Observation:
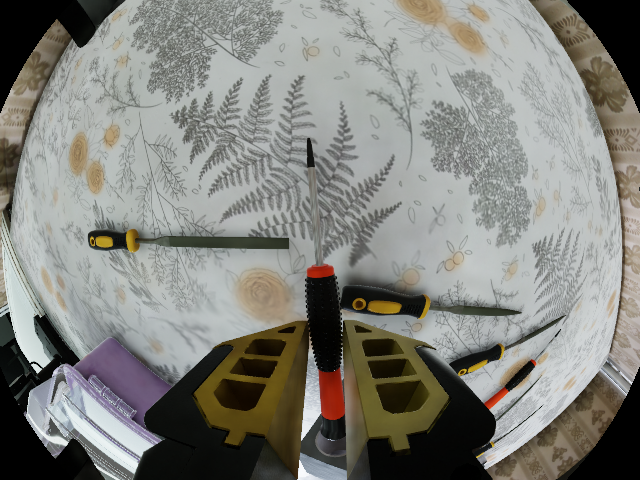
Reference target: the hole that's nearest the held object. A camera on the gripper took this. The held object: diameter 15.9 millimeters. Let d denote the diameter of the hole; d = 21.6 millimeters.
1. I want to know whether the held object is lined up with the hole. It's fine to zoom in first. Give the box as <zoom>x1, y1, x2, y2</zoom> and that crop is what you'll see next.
<zoom>270, 340, 410, 480</zoom>
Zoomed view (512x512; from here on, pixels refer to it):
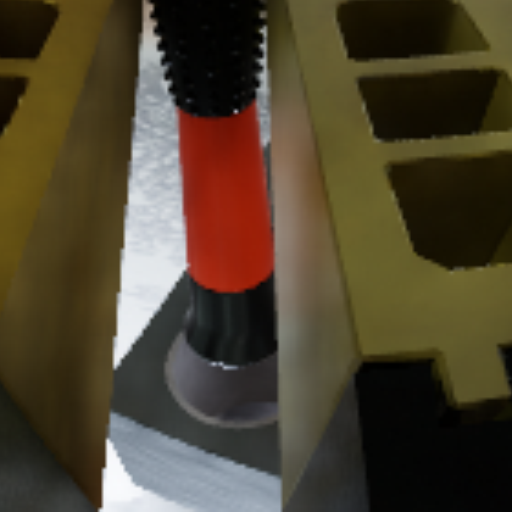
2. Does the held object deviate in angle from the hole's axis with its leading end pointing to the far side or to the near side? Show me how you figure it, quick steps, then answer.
If it were straight, the held object would be seen about 29° from end-on
It's seen about 38° from end-on
Its rear end leans 38 - 29 = 9° to the far side, so its leading end points to the near side
Answer: Near side
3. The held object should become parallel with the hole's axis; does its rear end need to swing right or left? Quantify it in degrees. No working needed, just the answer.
Left, 2 degrees
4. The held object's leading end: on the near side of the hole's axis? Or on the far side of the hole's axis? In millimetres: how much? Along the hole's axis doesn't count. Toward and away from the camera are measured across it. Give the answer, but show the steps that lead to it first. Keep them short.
Leading end at [237, 332], hole at [243, 364]
Gap along the axis ≈ 8.0 mm
Pushed straight in, it lands at [241, 354]
Its miss has a component of 9.9 px to the far side
Scale that way ≈ 5.12 px/mm
Offset = 9.9 / 5.12 = 1.9 mm
Answer: Far side, 1.9 mm
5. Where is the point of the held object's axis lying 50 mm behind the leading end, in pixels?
[214, 83]
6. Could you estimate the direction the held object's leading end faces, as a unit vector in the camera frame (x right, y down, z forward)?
[0.09, 0.99, 0.09]
